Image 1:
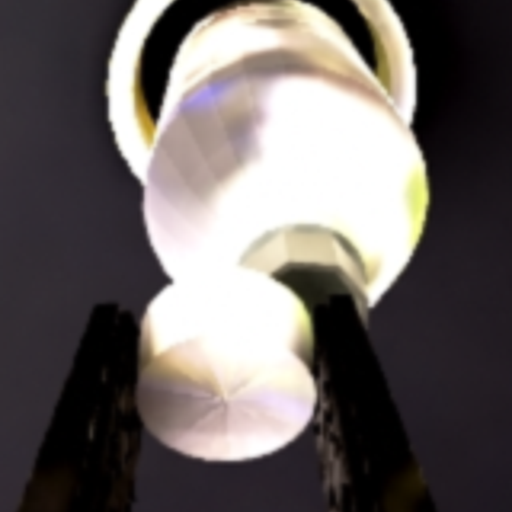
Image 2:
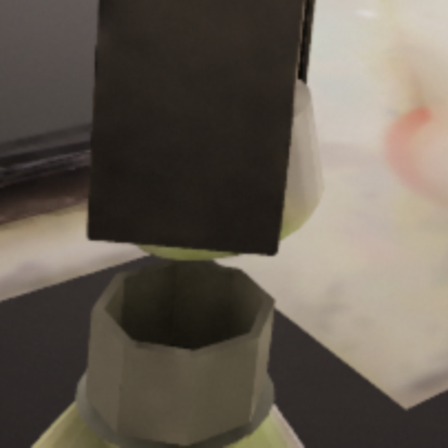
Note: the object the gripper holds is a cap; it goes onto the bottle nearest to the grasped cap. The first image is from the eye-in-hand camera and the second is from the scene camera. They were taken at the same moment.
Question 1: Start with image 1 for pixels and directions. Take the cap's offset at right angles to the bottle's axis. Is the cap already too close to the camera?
Yes
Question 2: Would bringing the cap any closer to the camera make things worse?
Yes
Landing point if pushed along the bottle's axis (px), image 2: x=219, y=252
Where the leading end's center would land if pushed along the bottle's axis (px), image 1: x=226, y=309
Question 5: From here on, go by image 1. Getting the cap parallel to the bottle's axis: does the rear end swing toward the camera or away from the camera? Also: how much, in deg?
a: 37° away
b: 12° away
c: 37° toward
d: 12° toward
d
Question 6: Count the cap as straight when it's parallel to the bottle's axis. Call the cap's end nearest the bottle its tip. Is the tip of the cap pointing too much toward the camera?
Yes
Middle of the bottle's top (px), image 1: x=306, y=317
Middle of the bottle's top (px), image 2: x=186, y=305
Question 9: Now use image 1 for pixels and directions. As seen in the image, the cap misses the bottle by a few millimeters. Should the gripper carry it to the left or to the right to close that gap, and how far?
To the right, 14.1 mm
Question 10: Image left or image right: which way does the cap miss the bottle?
Image left
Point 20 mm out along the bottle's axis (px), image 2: x=200, y=166
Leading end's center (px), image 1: x=226, y=327
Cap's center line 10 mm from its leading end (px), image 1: x=226, y=369
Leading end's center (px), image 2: x=223, y=214
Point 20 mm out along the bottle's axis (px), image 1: x=318, y=382
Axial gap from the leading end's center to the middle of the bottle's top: 6.0 mm
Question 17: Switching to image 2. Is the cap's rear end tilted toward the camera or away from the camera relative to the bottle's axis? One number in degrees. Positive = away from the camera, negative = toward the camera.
2
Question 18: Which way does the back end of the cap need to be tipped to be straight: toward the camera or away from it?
The back end needs to be tipped toward the camera.
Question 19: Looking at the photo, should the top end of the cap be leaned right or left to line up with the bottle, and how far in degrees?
Right, 12°
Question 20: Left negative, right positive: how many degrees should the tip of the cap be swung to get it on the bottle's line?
-12°
